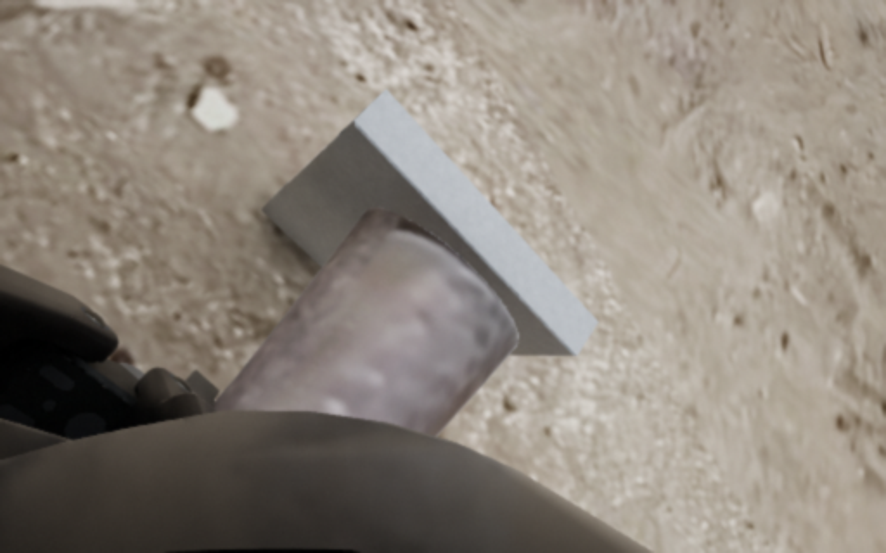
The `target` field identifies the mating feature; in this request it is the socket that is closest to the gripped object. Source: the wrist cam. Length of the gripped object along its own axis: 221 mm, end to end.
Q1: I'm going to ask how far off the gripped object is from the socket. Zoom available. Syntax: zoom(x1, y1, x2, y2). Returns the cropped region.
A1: zoom(270, 40, 750, 520)
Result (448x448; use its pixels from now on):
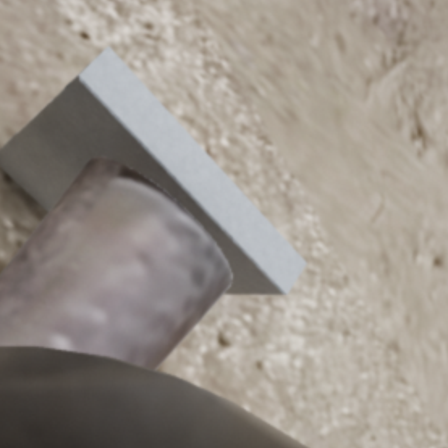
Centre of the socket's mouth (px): [161, 220]
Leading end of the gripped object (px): [159, 223]
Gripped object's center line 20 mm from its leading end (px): [119, 273]
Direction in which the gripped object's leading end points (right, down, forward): [0.58, -0.72, 0.38]
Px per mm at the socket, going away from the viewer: 1.1
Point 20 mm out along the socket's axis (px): [128, 261]
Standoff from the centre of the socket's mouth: 15.4 mm
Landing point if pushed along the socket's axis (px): [188, 187]
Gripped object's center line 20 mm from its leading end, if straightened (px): [120, 273]

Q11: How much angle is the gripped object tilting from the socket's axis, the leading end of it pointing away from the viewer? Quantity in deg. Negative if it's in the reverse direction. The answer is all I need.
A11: -1

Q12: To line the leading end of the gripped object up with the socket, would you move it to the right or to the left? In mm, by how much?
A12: 0.2 mm left

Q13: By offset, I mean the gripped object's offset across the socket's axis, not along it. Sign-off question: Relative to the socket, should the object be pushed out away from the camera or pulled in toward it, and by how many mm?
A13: Out away from the camera, 33.7 mm
